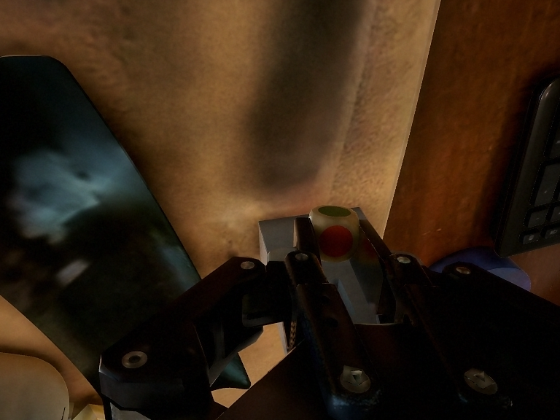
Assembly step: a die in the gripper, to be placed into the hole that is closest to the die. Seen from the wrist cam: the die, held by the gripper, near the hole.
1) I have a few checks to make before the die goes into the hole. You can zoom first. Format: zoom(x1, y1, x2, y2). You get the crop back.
zoom(230, 180, 400, 350)
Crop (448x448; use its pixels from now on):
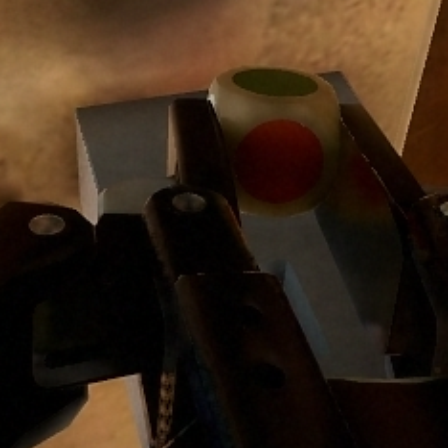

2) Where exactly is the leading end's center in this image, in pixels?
(263, 193)

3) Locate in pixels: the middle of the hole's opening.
(250, 314)

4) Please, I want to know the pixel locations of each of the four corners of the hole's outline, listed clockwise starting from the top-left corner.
(174, 278), (288, 258), (332, 354), (207, 378)

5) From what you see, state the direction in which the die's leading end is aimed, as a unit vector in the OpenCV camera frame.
[-0.05, 0.95, 0.31]

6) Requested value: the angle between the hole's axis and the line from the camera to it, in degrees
40

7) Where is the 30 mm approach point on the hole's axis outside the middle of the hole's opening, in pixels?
(261, 200)

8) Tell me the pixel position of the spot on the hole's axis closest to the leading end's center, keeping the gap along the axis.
(260, 213)

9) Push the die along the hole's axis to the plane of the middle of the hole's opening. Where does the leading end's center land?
(253, 294)

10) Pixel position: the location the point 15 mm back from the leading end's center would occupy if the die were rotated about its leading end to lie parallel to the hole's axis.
(269, 128)

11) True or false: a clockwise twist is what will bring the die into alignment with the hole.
False

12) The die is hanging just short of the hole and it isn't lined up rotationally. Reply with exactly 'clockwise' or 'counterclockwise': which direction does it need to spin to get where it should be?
counterclockwise

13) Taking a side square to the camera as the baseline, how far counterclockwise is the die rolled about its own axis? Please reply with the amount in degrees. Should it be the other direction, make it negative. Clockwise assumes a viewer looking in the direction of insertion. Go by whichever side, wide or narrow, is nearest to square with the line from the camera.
11

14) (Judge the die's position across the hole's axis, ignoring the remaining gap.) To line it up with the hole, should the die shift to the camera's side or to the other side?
the camera's side

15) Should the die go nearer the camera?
Yes

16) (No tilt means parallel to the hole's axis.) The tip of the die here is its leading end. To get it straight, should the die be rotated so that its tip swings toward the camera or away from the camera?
Away from the camera

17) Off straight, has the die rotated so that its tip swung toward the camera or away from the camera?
Toward the camera
